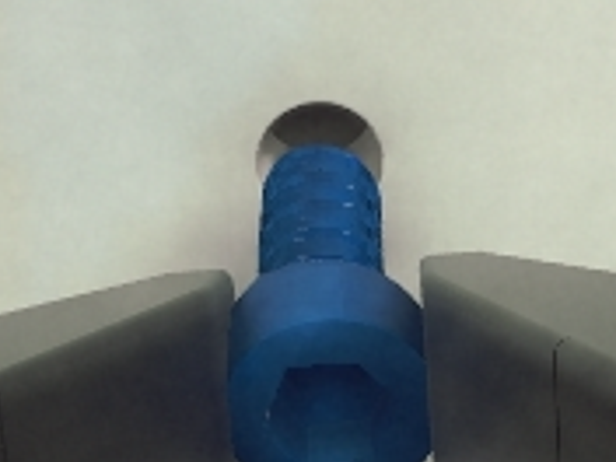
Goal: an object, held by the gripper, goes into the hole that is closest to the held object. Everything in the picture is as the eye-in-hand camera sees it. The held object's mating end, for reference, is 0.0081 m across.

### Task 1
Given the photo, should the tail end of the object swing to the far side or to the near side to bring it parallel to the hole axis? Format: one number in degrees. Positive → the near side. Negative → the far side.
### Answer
5

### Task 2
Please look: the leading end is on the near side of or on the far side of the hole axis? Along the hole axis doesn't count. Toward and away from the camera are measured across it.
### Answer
Near side

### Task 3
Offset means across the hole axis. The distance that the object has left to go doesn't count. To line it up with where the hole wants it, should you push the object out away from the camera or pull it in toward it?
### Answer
Push out

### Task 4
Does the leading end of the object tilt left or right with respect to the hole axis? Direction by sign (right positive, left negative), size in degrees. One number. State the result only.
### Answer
-1

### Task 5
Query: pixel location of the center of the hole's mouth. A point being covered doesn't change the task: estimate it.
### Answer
(319, 163)

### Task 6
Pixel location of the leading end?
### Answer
(321, 196)

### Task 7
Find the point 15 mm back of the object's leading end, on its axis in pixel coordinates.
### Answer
(326, 305)

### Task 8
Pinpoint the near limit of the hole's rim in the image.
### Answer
(317, 103)

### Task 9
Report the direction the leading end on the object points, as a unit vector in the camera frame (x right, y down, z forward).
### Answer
[-0.04, -0.37, 0.93]

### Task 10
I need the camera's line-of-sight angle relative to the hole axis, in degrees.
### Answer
21

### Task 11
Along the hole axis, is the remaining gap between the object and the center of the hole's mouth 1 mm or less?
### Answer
No

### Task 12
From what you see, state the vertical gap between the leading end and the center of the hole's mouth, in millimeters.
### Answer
10.5

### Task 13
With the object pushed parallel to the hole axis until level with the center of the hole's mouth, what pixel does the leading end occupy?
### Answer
(320, 142)
